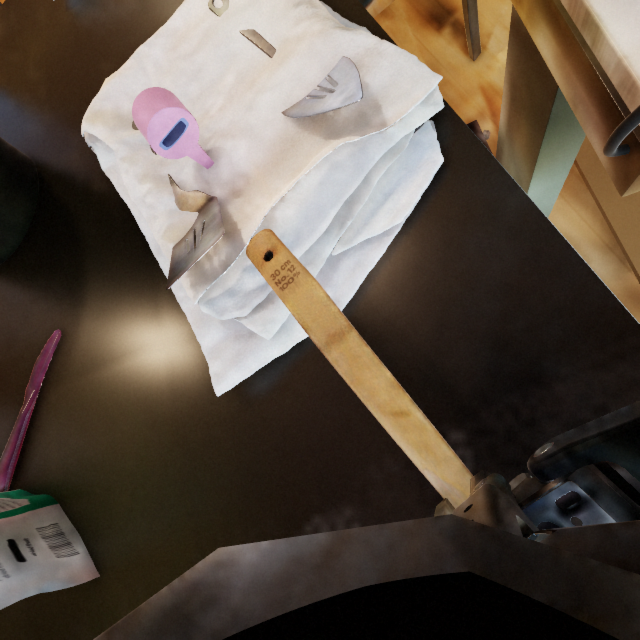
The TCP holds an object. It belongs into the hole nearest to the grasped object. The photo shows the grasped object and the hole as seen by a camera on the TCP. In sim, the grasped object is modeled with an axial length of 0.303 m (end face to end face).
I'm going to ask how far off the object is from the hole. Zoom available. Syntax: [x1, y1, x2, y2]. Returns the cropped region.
[130, 90, 400, 360]
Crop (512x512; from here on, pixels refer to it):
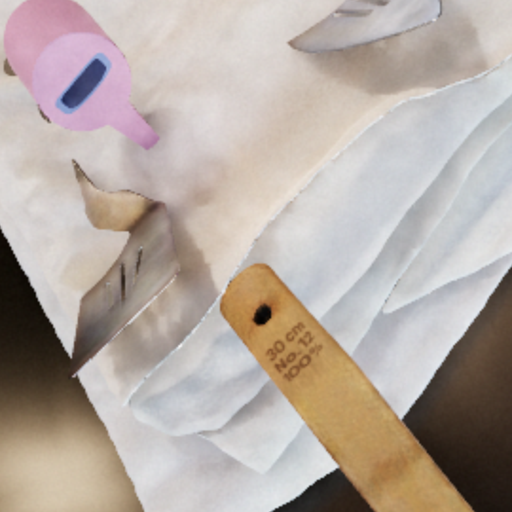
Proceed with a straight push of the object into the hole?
Not yet. Tilt the object's back end 7.9° further from the camera, pivoting on its leading end. Then slide it straight in.
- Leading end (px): [240, 283]
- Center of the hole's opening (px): [84, 85]
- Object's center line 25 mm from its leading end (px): [276, 327]
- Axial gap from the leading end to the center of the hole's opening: 125 mm
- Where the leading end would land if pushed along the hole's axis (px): [85, 85]
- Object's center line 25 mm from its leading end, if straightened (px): [279, 333]
